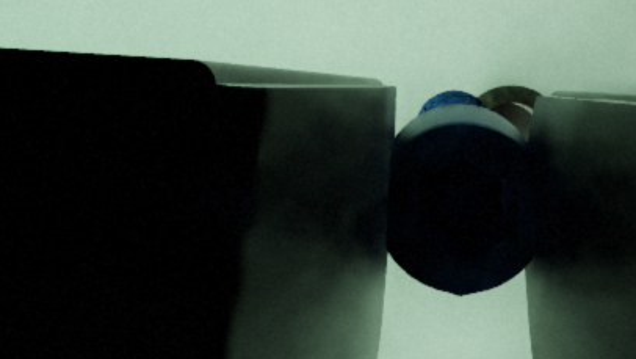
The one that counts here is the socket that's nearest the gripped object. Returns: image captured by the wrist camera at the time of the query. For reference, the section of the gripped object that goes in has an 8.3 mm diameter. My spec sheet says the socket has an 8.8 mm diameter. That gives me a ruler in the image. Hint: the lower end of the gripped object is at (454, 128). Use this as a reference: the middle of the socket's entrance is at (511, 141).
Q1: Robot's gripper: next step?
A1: Swing the gripped object's back end 10 degrees toward the top of the picture, pivoting on its leading end. Move the gripped object 6.8 mm to the right and 1.7 mm toward the bottom of the picture. Then guide it straight in.
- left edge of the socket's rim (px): (473, 141)
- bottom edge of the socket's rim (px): (512, 180)
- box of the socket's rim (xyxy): [473, 102, 550, 179]
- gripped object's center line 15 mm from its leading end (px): (456, 162)
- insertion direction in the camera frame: [0.05, 0.09, 0.99]
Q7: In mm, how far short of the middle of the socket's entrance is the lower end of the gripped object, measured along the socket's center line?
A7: Can't tell exactly from nearly end-on: about 5 to 16 mm. A side view would help.
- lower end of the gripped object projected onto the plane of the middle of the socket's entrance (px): (453, 125)
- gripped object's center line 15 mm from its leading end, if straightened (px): (456, 132)
